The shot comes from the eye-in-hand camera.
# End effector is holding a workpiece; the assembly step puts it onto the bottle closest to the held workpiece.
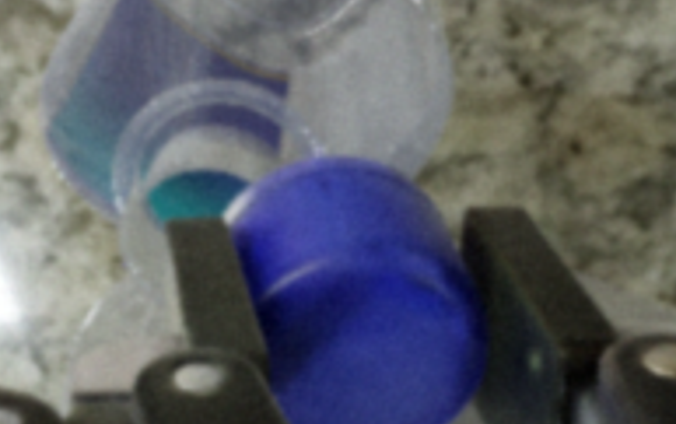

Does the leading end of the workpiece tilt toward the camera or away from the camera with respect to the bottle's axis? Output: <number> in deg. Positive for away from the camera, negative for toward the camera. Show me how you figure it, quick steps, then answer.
Leading end at (326,264)
20 mm back along its center line: (356,351)
If it were straight, that would be at (320,347)
The difference has a component of 0.2 px away from the camera
At about 7.52 px/mm, that's 0.2 / 7.52 = 0.0 mm
Its tail end leans asin(0.0 / 20) = 0° that way
=> 0

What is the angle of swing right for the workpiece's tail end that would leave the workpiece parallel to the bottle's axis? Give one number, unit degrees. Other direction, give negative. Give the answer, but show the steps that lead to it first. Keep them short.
Leading end at (326,264)
20 mm back along its center line: (356,351)
If it were straight, that would be at (320,347)
The difference has a component of 36.4 px right
At about 8.93 px/mm, that's 36.4 / 8.93 = 4.1 mm
Its tail end leans asin(4.1 / 20) = 12° that way, so its leading end points left
=> -12

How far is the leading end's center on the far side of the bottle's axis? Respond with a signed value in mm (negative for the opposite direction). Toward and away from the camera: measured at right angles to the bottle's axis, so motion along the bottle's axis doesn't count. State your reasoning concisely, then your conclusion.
Leading end at (326,264), bottle at (207,240)
Gap along the axis ≈ 14.6 mm
Pushed straight on, it lands at (329,213)
Its miss has a component of 44.4 px toward the camera
Scale that way ≈ 6.49 px/mm
Offset = 44.4 / 6.49 = 6.8 mm
=> -6.8
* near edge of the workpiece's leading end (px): (346,154)
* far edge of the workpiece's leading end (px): (308,366)
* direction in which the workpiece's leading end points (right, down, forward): [-0.02, -0.47, 0.88]
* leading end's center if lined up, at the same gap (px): (195,291)
